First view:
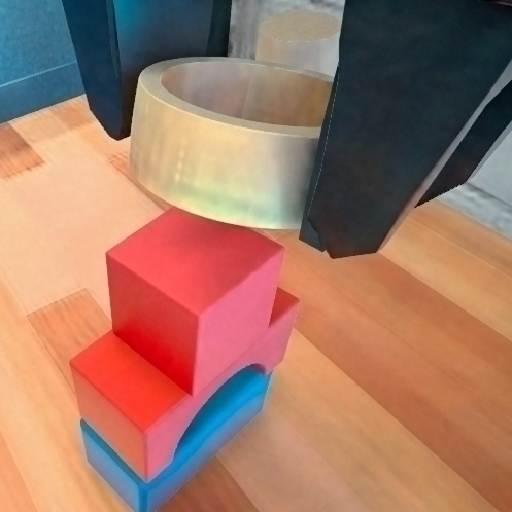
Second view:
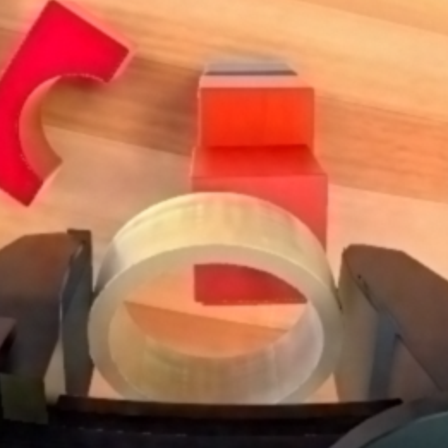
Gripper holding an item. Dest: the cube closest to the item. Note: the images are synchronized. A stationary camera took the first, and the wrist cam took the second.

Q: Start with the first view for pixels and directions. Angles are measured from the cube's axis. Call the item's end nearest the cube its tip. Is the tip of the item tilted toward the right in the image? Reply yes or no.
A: no
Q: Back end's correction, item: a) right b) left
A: b
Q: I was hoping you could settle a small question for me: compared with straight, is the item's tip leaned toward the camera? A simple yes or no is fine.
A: Yes
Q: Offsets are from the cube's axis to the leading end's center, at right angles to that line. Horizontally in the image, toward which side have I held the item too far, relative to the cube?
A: The right.
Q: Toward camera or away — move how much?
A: 6.1 mm away from the camera.
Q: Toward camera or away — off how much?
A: 6.1 mm toward the camera.
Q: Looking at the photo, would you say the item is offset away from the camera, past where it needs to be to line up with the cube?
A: No
